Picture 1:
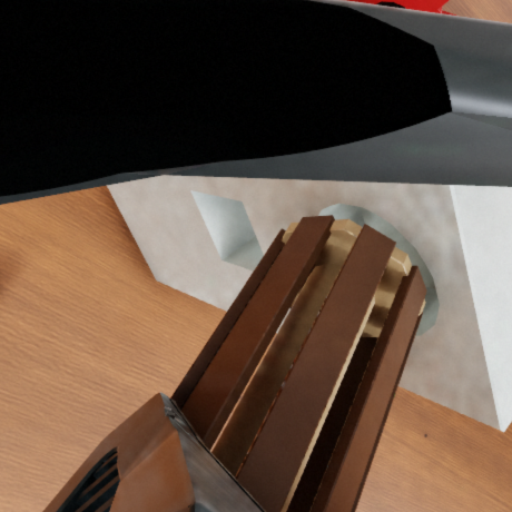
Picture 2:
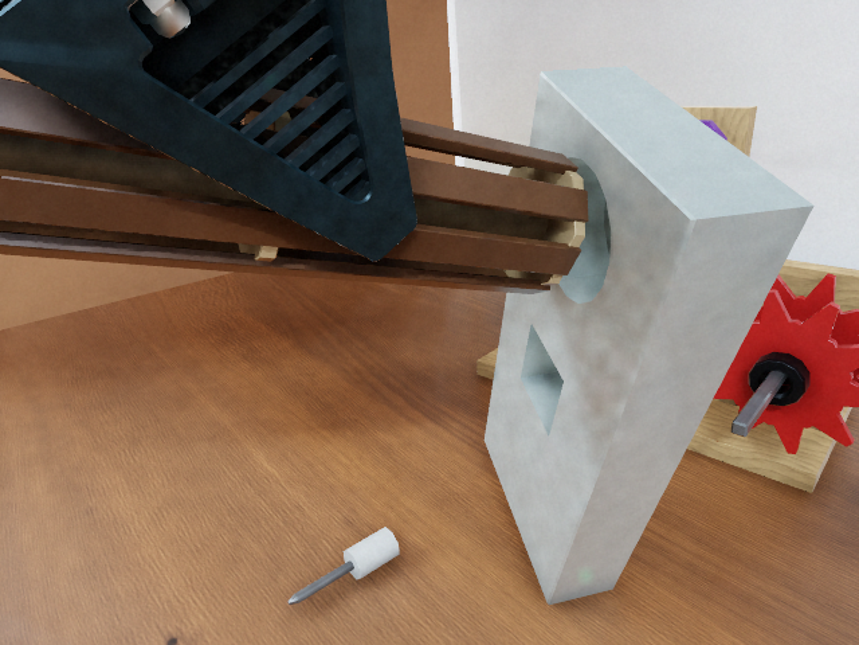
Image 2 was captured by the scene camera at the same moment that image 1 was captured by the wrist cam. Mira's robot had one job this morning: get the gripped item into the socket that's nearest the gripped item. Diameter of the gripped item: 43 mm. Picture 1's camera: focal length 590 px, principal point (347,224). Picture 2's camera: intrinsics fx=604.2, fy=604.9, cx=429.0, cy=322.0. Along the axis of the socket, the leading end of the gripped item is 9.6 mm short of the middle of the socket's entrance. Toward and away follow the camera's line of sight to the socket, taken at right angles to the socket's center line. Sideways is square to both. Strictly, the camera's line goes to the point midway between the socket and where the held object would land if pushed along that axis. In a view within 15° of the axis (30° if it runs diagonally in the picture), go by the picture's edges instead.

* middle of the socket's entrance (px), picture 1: (371,272)
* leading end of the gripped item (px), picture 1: (346,278)
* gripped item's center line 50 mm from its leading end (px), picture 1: (264,447)
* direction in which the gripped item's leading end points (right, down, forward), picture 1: [0.34, -0.63, 0.70]
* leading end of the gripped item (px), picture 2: (539,224)
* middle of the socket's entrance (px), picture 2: (573,231)
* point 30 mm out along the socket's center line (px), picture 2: (481,242)
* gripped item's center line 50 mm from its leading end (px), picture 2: (394,202)
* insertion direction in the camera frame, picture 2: [0.97, -0.14, 0.20]
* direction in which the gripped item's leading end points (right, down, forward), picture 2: [0.87, 0.04, 0.49]
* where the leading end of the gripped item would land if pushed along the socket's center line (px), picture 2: (567,220)
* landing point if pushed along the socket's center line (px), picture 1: (369,258)

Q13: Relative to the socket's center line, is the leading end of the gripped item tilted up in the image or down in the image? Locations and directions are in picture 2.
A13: down

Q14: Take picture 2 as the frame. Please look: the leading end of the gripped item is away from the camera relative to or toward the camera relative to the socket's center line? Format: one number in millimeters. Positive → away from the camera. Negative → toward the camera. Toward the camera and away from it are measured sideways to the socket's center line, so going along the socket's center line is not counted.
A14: 3.6

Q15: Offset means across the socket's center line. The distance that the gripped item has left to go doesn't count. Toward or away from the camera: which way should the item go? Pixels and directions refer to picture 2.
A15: Toward the camera

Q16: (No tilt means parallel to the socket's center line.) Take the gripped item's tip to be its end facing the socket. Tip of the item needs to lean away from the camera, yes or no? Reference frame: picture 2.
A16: No

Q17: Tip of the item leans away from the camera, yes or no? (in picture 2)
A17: Yes

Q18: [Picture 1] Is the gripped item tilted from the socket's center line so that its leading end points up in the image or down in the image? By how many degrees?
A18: up, 17 degrees

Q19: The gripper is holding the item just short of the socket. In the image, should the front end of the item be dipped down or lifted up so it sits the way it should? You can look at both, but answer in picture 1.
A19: down

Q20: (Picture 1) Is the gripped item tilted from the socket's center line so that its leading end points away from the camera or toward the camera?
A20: away

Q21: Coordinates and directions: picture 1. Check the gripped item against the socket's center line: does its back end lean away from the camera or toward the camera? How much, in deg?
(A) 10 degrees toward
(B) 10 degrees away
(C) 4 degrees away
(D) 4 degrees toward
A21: A
